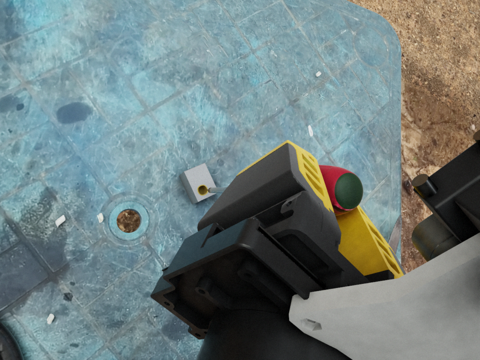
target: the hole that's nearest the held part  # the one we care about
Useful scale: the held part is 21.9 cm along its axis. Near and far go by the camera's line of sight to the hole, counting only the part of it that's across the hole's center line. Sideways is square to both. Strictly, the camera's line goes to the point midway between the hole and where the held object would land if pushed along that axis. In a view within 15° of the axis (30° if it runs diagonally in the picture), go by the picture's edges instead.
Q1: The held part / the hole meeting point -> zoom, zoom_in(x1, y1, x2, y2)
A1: zoom_in(150, 130, 250, 230)
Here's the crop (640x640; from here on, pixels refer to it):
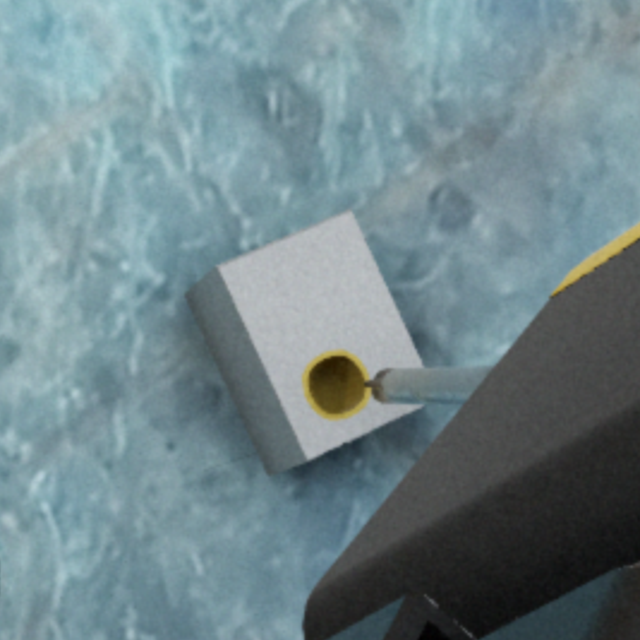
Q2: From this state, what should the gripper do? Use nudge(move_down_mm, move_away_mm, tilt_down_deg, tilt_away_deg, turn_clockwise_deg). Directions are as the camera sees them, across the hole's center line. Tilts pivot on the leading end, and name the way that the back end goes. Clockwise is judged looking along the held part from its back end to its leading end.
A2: nudge(-2.8, -1.2, -8, 1, 0)
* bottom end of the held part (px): (373, 385)
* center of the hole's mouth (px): (336, 384)
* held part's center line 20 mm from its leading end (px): (412, 386)
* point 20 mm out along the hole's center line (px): (367, 369)
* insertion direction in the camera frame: [-0.36, 0.16, 0.92]
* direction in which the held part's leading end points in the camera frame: [-0.40, 0.03, 0.92]
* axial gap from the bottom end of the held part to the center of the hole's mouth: 15 mm
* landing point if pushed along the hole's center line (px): (349, 396)
